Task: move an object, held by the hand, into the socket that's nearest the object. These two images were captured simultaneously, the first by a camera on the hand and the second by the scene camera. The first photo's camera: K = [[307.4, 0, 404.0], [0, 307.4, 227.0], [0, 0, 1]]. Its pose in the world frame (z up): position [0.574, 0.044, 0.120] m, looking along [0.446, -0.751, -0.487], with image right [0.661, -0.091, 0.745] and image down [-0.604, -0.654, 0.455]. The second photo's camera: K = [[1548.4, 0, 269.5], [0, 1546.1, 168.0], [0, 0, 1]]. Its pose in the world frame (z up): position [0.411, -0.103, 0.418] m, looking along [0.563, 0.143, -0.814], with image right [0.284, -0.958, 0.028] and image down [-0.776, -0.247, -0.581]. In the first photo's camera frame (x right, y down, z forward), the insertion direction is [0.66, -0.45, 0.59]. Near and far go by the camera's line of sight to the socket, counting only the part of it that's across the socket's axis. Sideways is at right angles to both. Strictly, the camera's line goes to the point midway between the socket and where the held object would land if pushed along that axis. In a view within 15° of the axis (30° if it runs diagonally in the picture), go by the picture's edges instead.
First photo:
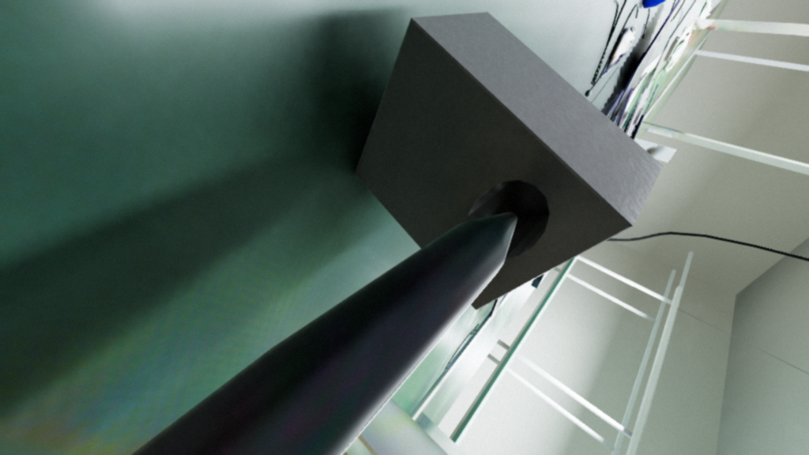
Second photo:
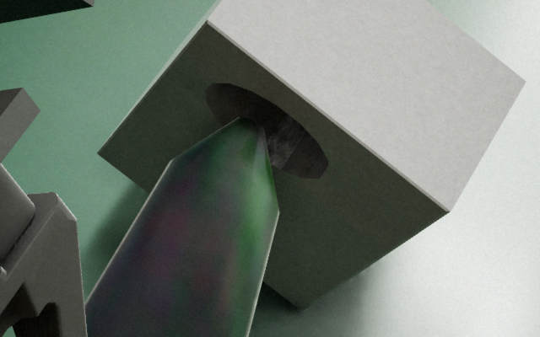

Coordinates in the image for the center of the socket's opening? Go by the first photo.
(502, 223)

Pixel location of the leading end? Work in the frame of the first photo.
(509, 219)

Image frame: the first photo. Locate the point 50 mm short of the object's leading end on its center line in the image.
(403, 313)

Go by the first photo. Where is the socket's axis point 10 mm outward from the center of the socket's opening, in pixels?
(488, 236)

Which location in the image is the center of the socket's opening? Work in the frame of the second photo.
(266, 131)

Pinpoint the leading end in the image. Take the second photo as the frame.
(250, 124)

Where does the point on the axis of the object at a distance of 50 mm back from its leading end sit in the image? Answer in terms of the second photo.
(183, 286)

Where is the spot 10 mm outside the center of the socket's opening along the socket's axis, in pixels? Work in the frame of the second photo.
(248, 158)

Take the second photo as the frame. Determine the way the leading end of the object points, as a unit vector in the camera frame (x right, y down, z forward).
[0.33, -0.81, 0.48]

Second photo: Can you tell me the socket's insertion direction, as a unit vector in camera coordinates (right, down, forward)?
[0.48, -0.71, 0.52]

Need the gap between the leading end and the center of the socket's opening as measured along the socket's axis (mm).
2 mm

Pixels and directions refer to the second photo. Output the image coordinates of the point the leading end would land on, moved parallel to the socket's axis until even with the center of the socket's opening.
(253, 120)

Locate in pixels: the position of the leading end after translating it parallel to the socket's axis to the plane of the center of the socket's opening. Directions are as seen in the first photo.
(511, 217)

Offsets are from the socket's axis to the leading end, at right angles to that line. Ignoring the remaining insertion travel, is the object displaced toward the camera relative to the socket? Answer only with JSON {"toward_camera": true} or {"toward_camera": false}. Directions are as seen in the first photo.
{"toward_camera": true}

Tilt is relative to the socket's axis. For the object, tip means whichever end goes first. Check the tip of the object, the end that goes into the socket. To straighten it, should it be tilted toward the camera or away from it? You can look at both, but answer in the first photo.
Away from it

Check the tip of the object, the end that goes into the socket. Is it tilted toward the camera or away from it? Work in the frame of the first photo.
Toward the camera

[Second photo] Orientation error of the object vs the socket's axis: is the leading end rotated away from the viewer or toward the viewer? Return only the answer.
Toward

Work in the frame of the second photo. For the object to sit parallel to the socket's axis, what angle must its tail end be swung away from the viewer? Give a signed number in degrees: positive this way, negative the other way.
-2
